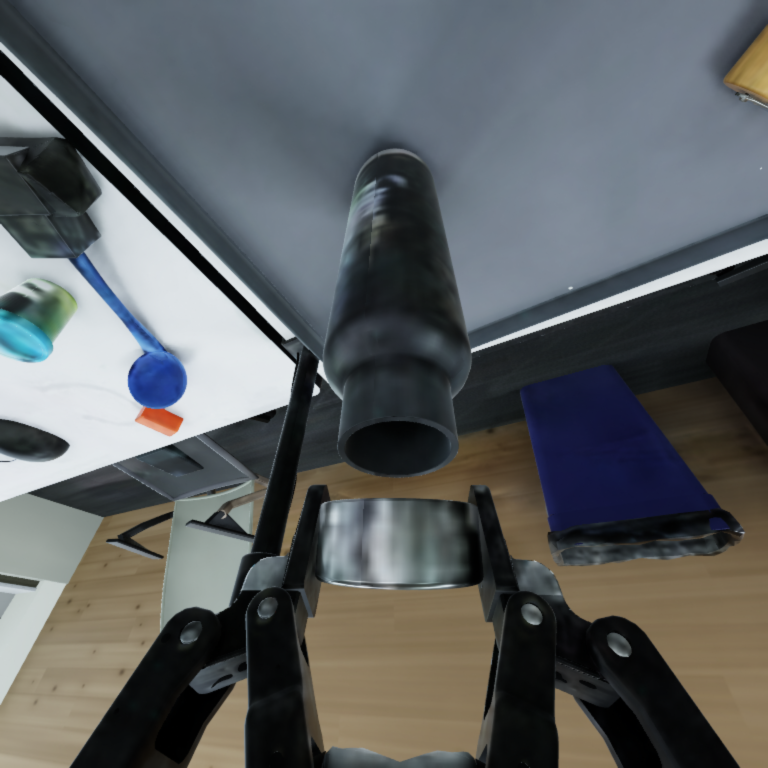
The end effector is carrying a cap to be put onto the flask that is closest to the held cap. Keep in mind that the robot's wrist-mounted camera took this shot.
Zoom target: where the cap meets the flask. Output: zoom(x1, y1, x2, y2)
zoom(290, 380, 580, 670)
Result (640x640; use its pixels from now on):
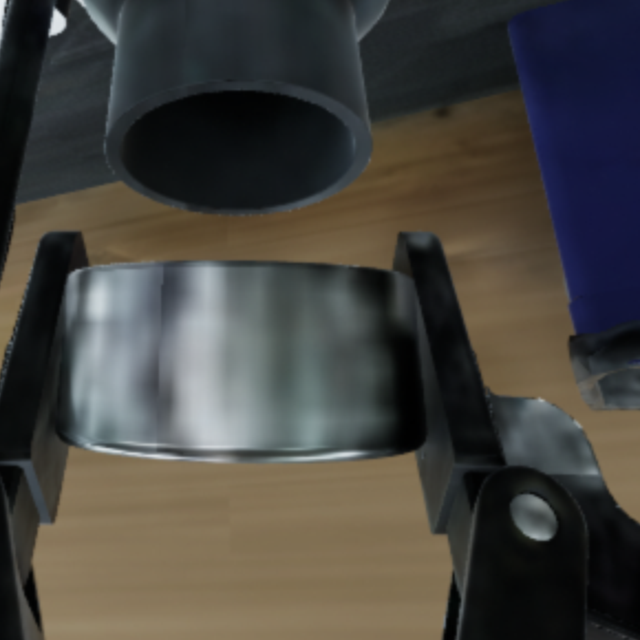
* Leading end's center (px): (239, 277)
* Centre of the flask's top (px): (237, 157)
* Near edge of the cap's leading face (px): (237, 259)
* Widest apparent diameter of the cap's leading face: 344 px
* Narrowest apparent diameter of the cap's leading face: 30 px
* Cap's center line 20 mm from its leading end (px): (239, 414)
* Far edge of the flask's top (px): (238, 216)
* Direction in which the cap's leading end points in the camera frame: [0.01, -0.91, 0.41]
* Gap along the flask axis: 20.5 mm
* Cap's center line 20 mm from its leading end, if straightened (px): (241, 411)
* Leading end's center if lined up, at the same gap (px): (239, 269)
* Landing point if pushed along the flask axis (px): (237, 167)
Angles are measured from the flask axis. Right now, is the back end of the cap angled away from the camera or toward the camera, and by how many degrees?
Away from the camera, 16 degrees
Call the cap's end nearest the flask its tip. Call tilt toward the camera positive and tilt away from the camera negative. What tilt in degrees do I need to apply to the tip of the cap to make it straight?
-16°
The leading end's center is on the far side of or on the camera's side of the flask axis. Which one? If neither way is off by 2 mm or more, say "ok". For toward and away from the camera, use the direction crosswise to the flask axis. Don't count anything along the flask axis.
Far side
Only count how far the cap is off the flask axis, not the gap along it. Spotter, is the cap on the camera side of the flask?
No
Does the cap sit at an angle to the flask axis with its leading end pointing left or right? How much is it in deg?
Right, 1°
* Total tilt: 16°
